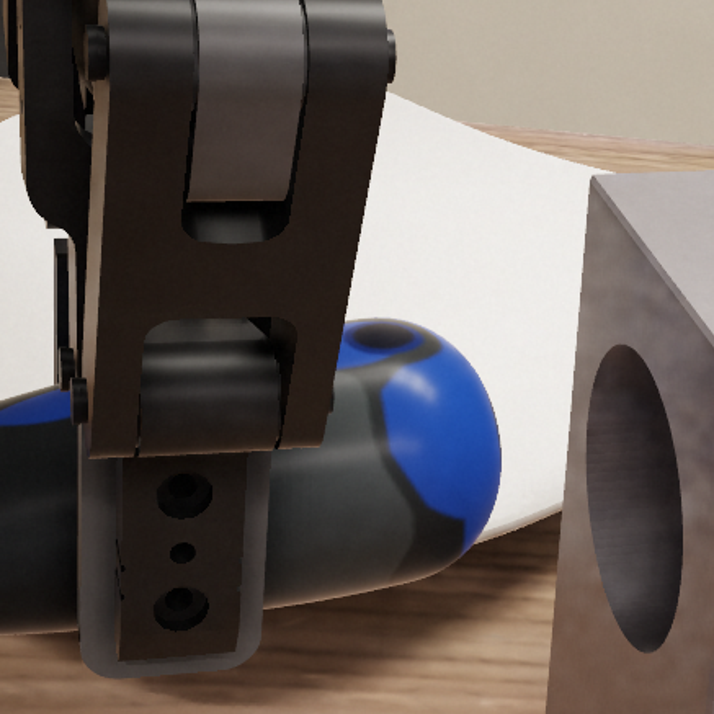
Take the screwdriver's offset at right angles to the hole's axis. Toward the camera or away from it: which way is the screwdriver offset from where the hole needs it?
Away

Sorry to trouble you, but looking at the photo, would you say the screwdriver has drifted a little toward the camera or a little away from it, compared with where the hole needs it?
away

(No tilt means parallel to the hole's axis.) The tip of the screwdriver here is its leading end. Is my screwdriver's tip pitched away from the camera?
No.

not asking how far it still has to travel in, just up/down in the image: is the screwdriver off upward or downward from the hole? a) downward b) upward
b

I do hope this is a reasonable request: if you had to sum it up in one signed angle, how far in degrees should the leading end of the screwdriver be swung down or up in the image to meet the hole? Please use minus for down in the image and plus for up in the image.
-6°
